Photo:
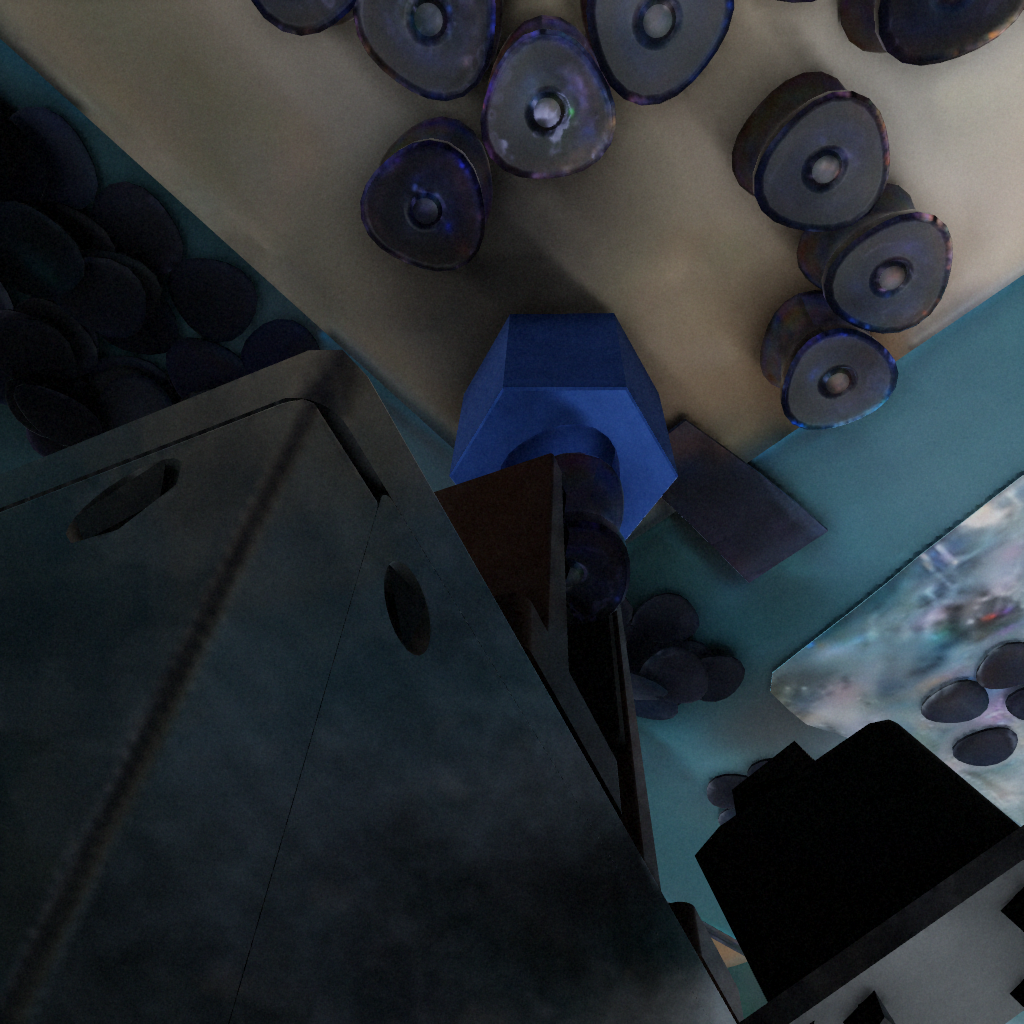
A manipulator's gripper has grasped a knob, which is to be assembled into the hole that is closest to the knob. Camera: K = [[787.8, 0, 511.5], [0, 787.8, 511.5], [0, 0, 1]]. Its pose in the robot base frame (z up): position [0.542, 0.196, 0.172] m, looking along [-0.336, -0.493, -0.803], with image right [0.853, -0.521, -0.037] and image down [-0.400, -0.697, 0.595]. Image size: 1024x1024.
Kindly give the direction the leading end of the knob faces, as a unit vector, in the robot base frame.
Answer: [0.01, 0.01, -1.00]

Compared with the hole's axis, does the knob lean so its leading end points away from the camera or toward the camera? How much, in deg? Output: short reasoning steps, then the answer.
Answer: If it were straight, the knob would be seen about 36° from end-on
It's seen about 36° from end-on
Its back end leans 36 - 36 = 0°
Answer: 0°

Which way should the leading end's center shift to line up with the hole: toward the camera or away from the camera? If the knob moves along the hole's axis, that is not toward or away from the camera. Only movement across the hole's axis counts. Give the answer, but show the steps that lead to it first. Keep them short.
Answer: Leading end at (564, 504), hole at (563, 477)
Gap along the axis ≈ 11.8 mm
Pushed straight in, it lands at (563, 469)
Its miss has a component of 8.1 px toward the camera
Scale that way ≈ 4.12 px/mm
Offset = 8.1 / 4.12 = 2.0 mm
Answer: Away

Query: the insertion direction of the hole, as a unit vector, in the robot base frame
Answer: [0.00, 0.00, -1.00]

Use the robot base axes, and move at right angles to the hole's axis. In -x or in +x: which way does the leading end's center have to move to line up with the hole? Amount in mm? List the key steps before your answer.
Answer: Move right ≈ -0.2 mm, along [0.88, -0.47, 0.00]
Move away from the camera ≈ 2.0 mm, along [-0.47, -0.88, 0.00]
x: -0.2 × 0.88 + 2.0 × -0.47 = -1.1 mm
Answer: -x, 1.1 mm

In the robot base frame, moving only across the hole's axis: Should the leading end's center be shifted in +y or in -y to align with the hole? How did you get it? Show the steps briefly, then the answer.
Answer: Move right ≈ -0.2 mm, along [0.88, -0.47, 0.00]
Move away from the camera ≈ 2.0 mm, along [-0.47, -0.88, 0.00]
y: -0.2 × -0.47 + 2.0 × -0.88 = -1.7 mm
Answer: -y

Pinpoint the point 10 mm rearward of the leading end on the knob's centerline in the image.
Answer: (565, 537)

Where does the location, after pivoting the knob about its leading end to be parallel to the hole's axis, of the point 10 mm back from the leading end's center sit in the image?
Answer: (565, 536)
